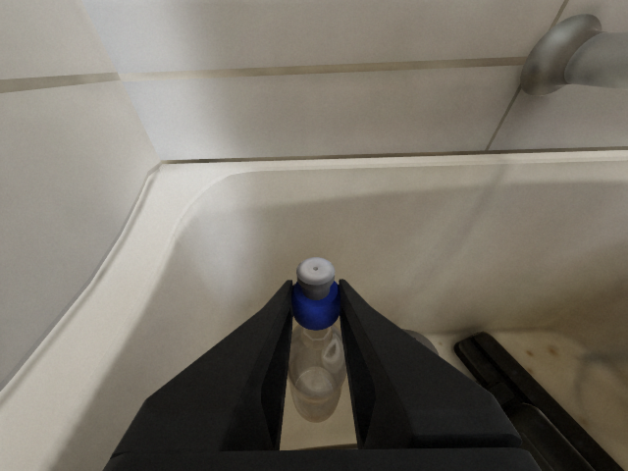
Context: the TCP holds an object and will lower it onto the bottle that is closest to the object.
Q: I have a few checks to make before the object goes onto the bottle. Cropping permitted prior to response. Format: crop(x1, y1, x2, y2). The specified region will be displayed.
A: crop(260, 230, 410, 380)
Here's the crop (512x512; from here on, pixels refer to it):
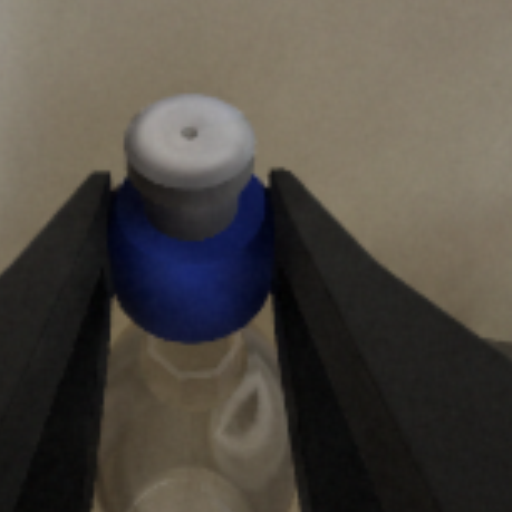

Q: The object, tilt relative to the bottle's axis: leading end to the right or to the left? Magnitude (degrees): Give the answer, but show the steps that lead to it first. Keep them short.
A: Leading end at [191, 266]
30 mm back along its center line: [189, 133]
If it were straight, that would be at [192, 150]
The difference has a component of 3.6 px to the left
At about 7.3 px/mm, that's 3.6 / 7.3 = 0.5 mm
Its rear end leans asin(0.5 / 30) = 1° that way, so its leading end points to the right
Final answer: right, 1 degree

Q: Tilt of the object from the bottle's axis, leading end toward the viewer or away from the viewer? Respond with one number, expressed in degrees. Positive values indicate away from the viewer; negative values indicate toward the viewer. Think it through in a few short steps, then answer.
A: Leading end at [191, 266]
30 mm back along its center line: [189, 133]
If it were straight, that would be at [192, 150]
The difference has a component of 18.1 px away from the viewer
At about 5.75 px/mm, that's 18.1 / 5.75 = 3.1 mm
Its rear end leans asin(3.1 / 30) = 6° that way, so its leading end points toward the viewer
Final answer: -6

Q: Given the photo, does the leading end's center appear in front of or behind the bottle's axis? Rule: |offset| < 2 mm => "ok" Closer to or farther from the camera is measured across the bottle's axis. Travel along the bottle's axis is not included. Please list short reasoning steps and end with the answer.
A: Leading end at [191, 266], bottle at [193, 329]
Gap along the axis ≈ 42.3 mm
Pushed straight on, it lands at [190, 376]
Its miss has a component of 46.9 px toward the viewer
Scale that way ≈ 4.88 px/mm
Offset = 46.9 / 4.88 = 9.6 mm
Final answer: in front
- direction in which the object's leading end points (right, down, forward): [0.02, 0.82, 0.57]
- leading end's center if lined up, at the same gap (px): [195, 215]
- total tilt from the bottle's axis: 6 degrees
